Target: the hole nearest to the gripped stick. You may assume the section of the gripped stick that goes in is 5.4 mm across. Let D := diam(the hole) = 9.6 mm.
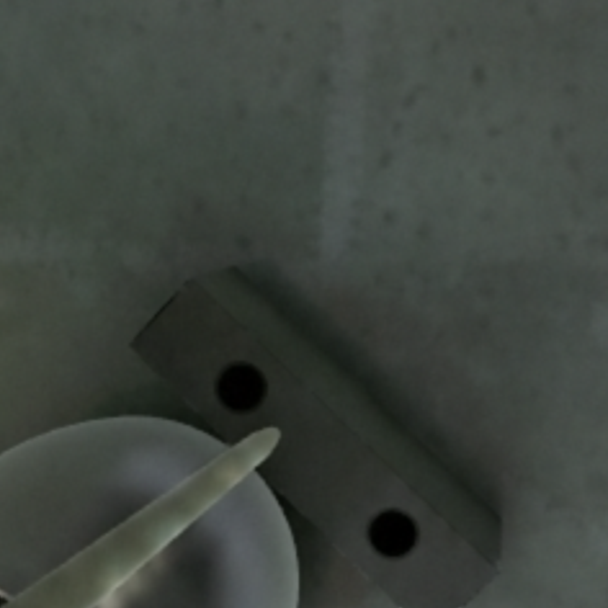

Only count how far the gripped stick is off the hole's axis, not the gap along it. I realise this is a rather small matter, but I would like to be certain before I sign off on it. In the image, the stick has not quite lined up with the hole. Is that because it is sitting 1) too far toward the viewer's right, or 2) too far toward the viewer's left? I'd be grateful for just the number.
1

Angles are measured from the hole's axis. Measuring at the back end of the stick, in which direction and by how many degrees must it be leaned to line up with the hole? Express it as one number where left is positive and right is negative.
-2°

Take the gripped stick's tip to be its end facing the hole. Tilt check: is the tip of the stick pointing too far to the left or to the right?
right

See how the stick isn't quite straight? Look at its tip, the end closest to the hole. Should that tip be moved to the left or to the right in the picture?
Left

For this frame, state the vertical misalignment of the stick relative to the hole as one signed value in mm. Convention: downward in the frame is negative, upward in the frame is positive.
-7.8 mm

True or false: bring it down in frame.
False
